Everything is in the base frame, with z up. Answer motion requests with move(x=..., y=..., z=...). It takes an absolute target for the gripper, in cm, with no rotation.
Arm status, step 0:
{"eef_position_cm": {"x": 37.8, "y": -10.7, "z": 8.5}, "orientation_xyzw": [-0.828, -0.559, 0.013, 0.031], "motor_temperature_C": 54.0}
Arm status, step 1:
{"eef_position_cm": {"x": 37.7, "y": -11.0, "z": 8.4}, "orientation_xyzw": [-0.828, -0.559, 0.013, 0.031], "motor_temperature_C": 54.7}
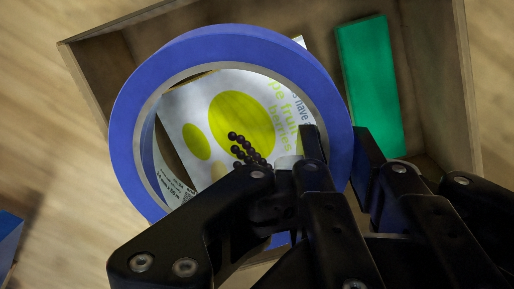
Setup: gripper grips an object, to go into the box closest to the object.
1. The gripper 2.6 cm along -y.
move(x=37.7, y=-13.6, z=8.4)
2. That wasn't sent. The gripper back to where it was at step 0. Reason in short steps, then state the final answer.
Now at {"x": 37.7, "y": -11.0, "z": 8.4}
Move by {"x": 0.1, "y": 0.3, "z": 0.1}
x: 37.7 + 0.1 = 37.8
y: -11.0 + 0.3 = -10.7
z: 8.4 + 0.1 = 8.5
Answer: move(x=37.8, y=-10.7, z=8.5)
